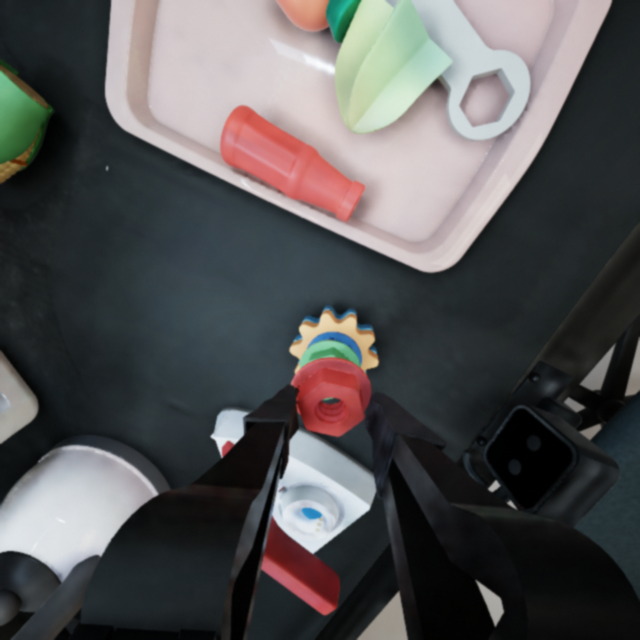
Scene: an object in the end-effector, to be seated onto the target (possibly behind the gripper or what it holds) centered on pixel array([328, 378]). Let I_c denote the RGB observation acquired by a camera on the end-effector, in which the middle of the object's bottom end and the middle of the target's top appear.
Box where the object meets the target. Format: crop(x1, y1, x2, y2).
crop(220, 310, 390, 480)
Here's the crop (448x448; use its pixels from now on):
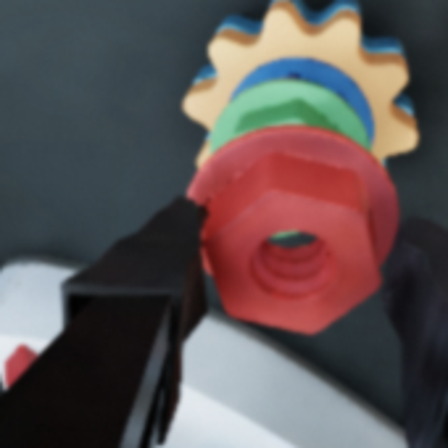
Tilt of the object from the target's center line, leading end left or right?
left
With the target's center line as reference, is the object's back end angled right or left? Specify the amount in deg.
7.9° right
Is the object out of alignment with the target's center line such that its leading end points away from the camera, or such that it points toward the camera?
toward
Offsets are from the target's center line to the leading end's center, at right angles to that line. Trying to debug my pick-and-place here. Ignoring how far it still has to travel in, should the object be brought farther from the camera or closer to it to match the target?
Farther
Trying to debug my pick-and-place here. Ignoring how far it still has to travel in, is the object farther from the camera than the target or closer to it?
Closer
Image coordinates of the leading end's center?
(291, 214)
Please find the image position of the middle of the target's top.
(284, 181)
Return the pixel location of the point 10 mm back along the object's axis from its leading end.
(293, 255)
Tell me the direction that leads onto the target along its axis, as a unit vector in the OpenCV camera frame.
[0.12, -0.27, 0.95]
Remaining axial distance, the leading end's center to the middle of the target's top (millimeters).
26 mm
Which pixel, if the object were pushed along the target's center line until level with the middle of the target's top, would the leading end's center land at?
(303, 146)
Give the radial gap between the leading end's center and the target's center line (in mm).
9
